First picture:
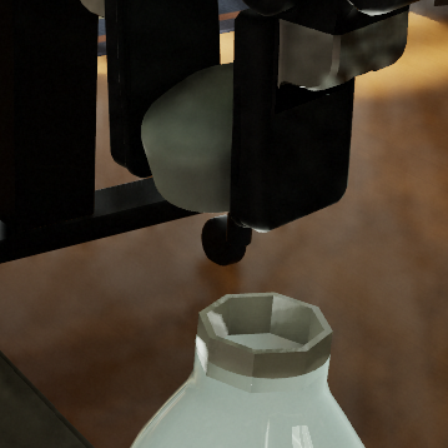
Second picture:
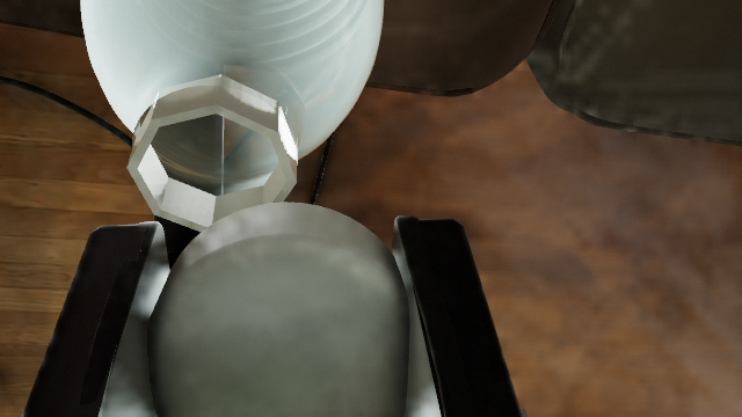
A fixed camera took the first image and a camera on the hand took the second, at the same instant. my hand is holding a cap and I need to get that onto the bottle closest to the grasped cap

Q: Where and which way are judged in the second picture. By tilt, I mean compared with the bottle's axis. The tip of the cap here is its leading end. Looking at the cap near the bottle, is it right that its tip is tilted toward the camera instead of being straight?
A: No
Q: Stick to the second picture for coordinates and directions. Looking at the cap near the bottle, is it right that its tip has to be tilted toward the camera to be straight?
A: Yes
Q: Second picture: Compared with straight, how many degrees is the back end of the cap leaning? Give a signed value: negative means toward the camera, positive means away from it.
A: -22°
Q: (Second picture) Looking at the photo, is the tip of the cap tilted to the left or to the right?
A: To the right.
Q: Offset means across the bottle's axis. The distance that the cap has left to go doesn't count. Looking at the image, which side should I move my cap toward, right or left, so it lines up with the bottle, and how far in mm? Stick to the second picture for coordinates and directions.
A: Left, 11 mm
